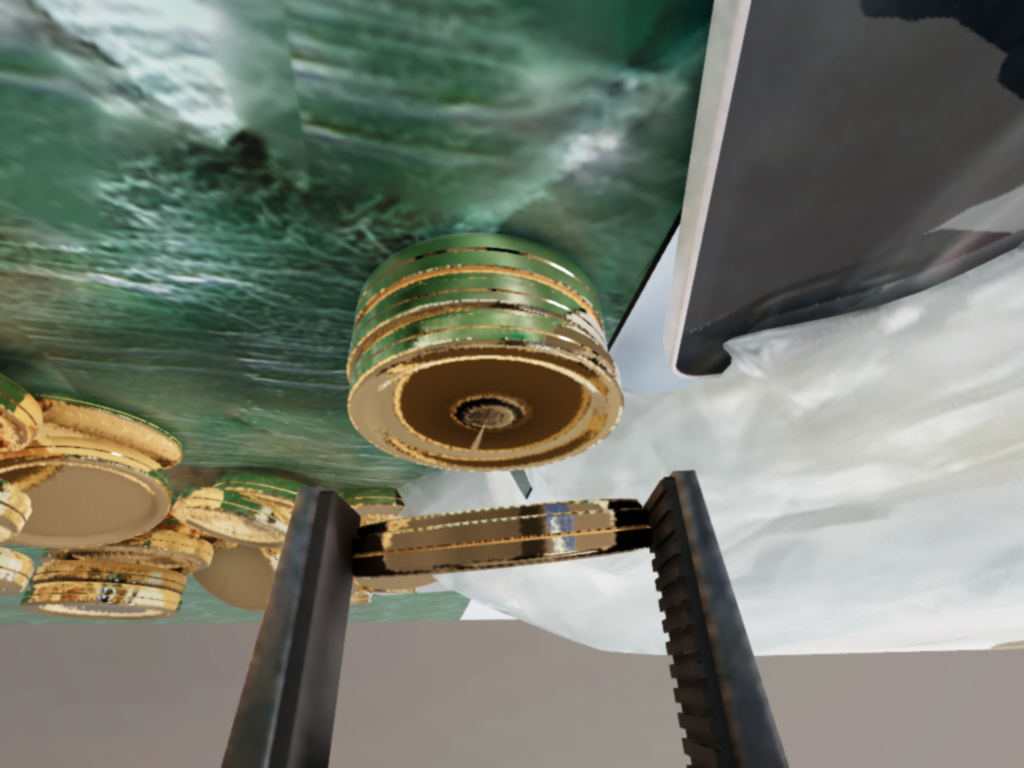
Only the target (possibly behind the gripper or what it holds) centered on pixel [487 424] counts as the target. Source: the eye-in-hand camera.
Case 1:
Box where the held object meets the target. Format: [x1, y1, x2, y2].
[210, 90, 800, 680]
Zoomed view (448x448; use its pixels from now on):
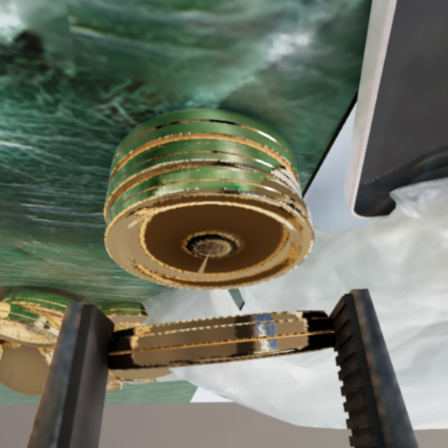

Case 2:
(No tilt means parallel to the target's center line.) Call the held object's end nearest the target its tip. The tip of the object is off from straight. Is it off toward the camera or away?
toward

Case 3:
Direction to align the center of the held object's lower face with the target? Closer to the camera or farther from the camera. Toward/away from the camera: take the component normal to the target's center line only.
Closer

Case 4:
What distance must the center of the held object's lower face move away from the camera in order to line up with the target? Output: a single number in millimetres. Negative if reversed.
-7

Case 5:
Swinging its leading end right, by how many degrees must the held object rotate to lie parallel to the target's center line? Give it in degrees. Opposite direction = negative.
4.3

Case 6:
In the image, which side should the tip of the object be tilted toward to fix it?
Right

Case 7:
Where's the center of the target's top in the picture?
[211, 253]

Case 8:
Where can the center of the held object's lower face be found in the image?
[221, 323]

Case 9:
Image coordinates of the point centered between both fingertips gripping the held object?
[218, 278]

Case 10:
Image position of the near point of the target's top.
[208, 193]

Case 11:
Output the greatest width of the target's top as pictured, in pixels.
210 px

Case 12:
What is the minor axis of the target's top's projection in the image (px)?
97 px

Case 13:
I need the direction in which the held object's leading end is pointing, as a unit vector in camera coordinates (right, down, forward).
[-0.10, -0.95, 0.31]

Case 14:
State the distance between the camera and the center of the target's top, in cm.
13.3 cm

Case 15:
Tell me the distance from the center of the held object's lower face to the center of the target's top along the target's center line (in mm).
23 mm

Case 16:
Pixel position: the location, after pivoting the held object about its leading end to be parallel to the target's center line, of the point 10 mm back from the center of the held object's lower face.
[221, 353]

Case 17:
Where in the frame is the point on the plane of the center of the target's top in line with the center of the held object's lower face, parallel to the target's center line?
[219, 261]

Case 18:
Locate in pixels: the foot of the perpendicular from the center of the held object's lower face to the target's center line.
[211, 317]
